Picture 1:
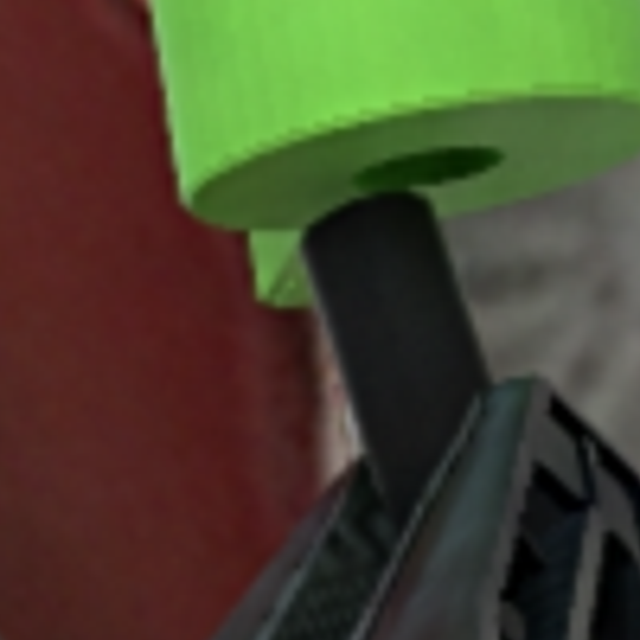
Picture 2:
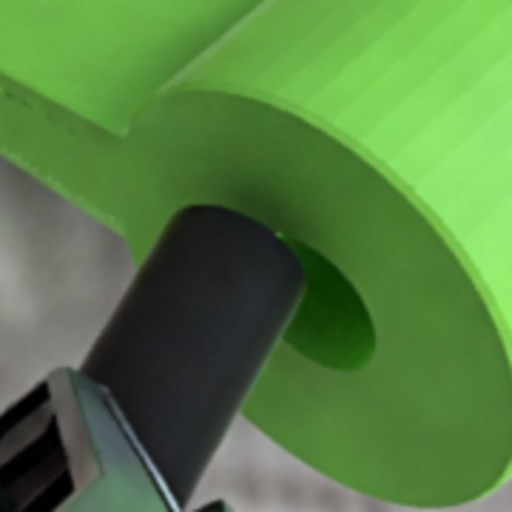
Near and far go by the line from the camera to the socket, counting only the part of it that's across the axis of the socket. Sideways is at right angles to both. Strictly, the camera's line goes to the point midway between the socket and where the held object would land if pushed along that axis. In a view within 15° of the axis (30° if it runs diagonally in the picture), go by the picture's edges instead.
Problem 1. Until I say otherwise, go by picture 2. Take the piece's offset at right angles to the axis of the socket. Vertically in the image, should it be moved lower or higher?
Lower
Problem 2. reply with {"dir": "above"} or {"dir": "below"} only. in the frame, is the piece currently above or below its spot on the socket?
{"dir": "above"}
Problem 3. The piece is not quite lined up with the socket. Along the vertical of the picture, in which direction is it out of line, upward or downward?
Upward
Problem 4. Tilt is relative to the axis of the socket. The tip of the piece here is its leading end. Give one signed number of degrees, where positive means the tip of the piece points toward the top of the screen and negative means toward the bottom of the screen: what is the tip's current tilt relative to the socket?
15
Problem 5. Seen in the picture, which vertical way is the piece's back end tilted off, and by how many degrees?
Down, 15°
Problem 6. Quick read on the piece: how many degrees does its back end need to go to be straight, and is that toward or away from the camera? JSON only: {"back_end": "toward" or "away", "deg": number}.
{"back_end": "away", "deg": 3}
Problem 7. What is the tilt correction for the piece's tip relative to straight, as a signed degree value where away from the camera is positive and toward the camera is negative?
-3°
